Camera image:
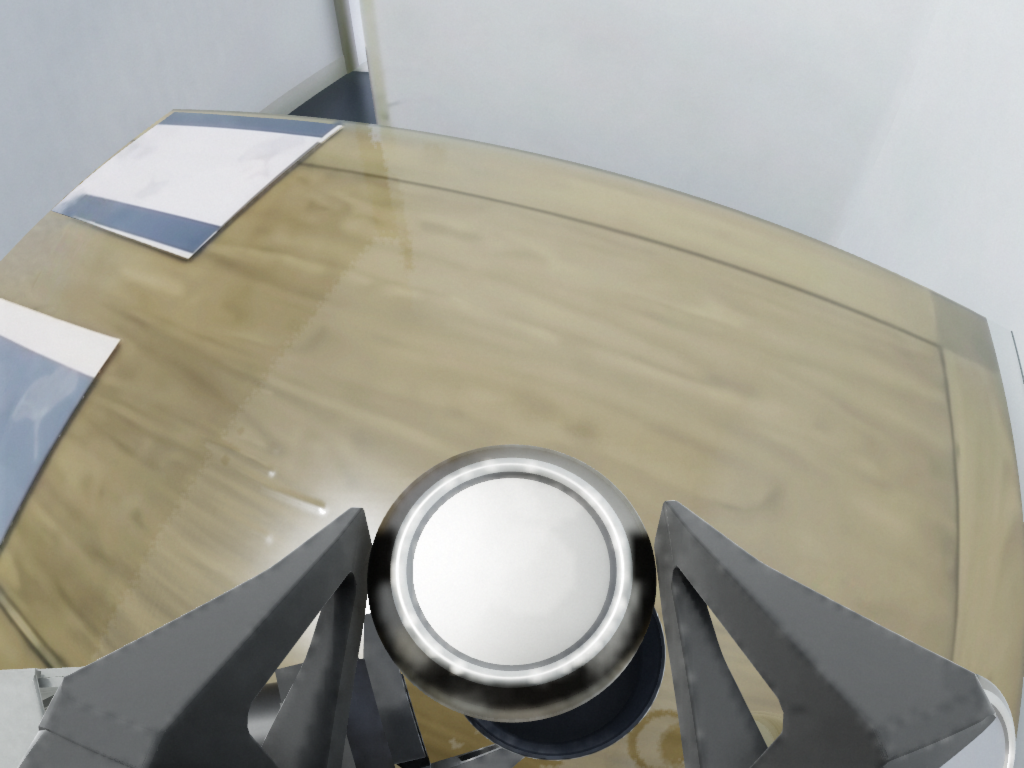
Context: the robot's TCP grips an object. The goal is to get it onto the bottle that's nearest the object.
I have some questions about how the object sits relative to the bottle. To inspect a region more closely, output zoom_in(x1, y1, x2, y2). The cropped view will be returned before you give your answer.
zoom_in(230, 248, 750, 768)
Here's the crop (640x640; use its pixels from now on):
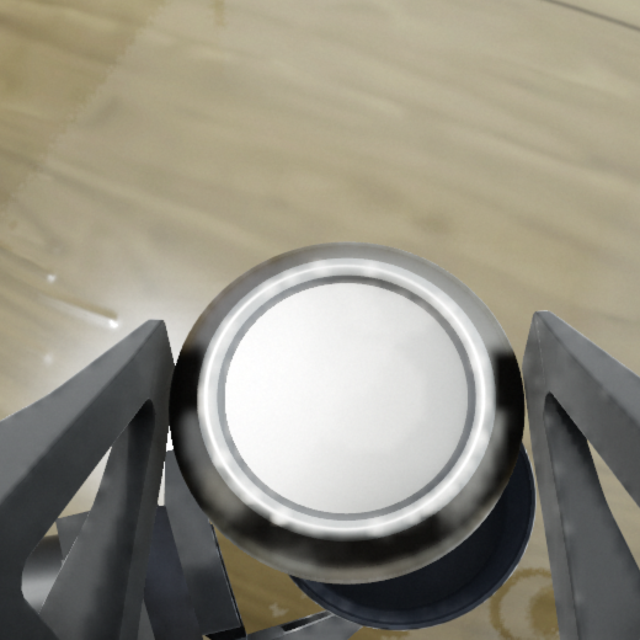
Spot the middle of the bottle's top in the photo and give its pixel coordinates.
[402, 497]
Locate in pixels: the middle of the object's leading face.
[346, 409]
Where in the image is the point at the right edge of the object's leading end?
[519, 403]
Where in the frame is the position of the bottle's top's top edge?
[399, 368]
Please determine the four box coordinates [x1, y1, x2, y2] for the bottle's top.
[264, 369, 536, 630]
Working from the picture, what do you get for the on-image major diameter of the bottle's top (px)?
272 px
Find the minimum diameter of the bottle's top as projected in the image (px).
258 px
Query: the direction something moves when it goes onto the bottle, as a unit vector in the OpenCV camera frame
[0.00, 0.57, 0.82]
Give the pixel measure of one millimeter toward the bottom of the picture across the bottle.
4.5
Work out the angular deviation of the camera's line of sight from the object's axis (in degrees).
13°
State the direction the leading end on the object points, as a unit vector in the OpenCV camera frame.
[0.01, 0.57, 0.82]
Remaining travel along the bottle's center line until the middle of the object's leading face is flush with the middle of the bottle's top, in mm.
Unclear from nearly end-on: probably 17 to 32 mm. A side view would help.
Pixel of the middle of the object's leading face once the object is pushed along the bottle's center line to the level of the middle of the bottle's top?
[346, 436]
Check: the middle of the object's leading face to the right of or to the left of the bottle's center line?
left
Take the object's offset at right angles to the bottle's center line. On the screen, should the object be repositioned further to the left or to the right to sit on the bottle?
It should be repositioned further to the right.
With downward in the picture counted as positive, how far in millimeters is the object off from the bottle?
-14 mm
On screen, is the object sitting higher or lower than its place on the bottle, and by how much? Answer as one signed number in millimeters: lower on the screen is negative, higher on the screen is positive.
+14 mm
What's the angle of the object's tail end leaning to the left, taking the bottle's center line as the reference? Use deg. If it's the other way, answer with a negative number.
+1
